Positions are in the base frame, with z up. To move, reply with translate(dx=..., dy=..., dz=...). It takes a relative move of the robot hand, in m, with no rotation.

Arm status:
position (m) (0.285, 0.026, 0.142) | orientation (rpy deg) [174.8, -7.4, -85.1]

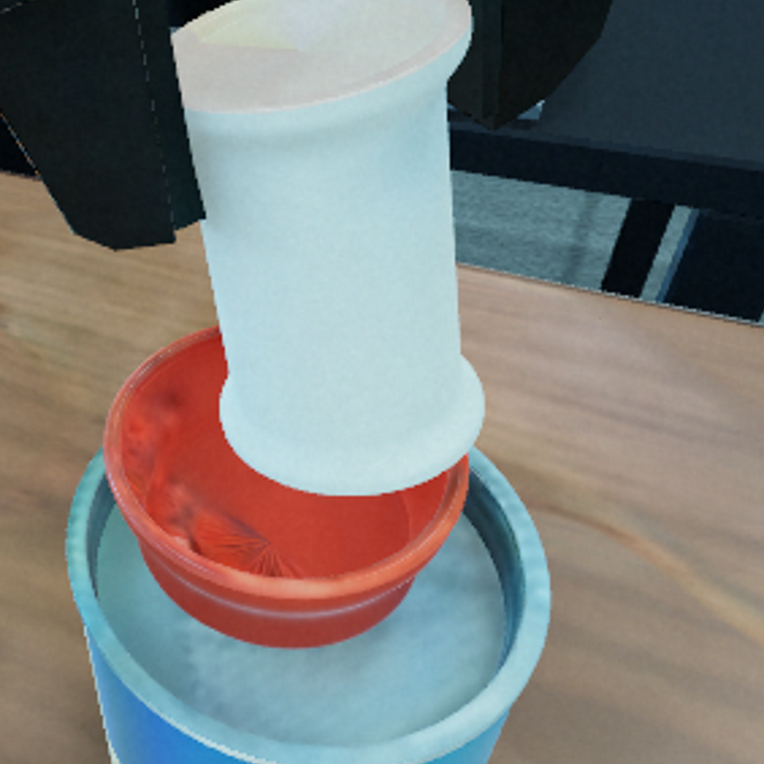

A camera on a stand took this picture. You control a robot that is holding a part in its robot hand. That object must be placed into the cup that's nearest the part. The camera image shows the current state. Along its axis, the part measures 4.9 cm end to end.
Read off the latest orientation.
[174.8, -7.4, -85.1]
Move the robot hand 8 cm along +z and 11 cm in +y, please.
translate(dx=0.000, dy=0.110, dz=0.080)
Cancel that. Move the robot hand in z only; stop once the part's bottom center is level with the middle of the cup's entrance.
translate(dx=0.000, dy=0.000, dz=-0.015)
